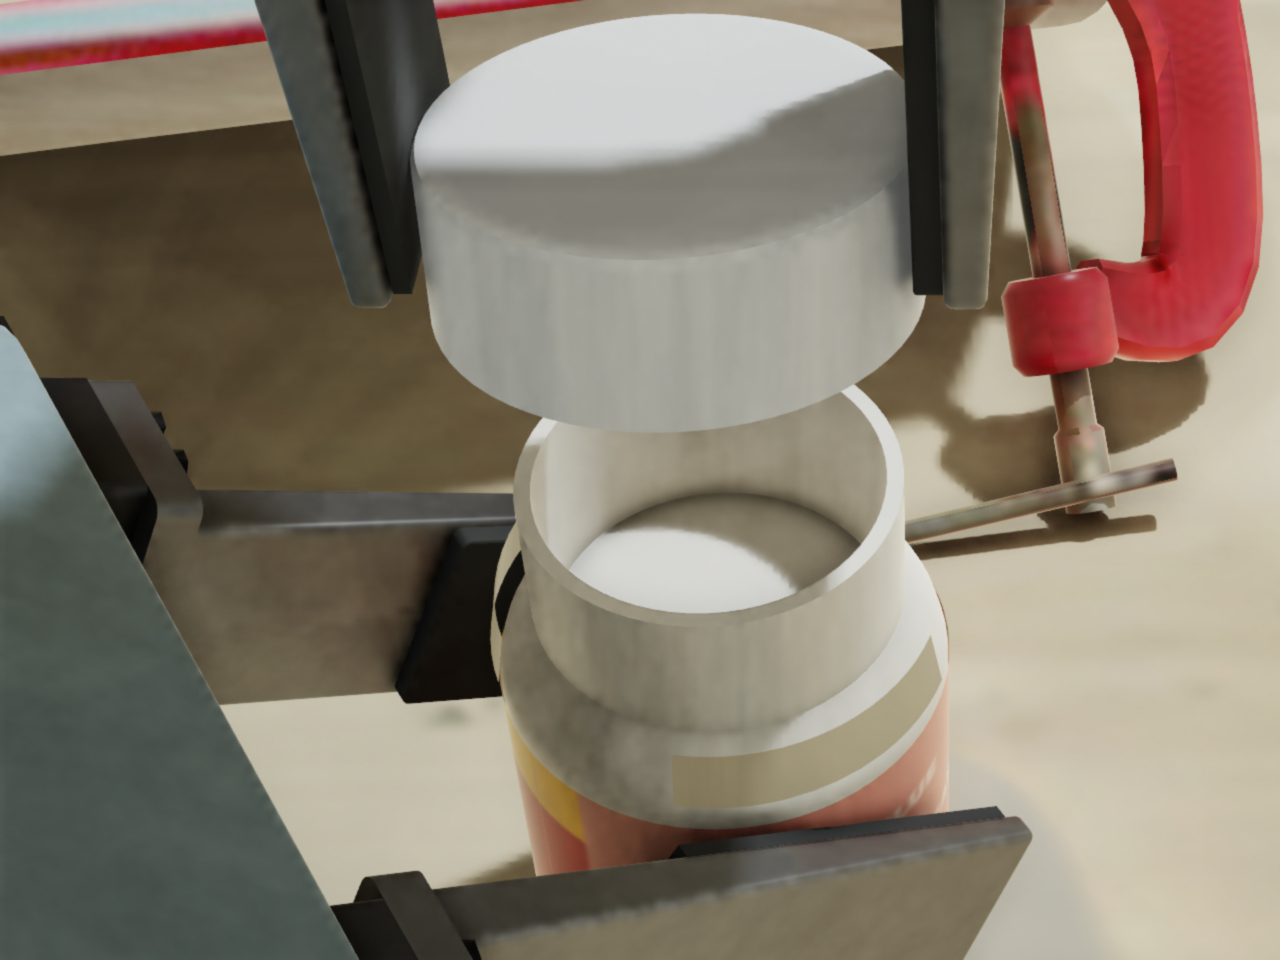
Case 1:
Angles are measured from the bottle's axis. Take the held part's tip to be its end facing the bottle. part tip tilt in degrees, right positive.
-2
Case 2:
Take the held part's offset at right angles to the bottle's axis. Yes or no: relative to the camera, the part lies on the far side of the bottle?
No
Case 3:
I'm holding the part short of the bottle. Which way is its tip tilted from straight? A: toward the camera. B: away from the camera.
A
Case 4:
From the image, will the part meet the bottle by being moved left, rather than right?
No
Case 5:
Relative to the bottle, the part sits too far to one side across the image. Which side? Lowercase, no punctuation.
left
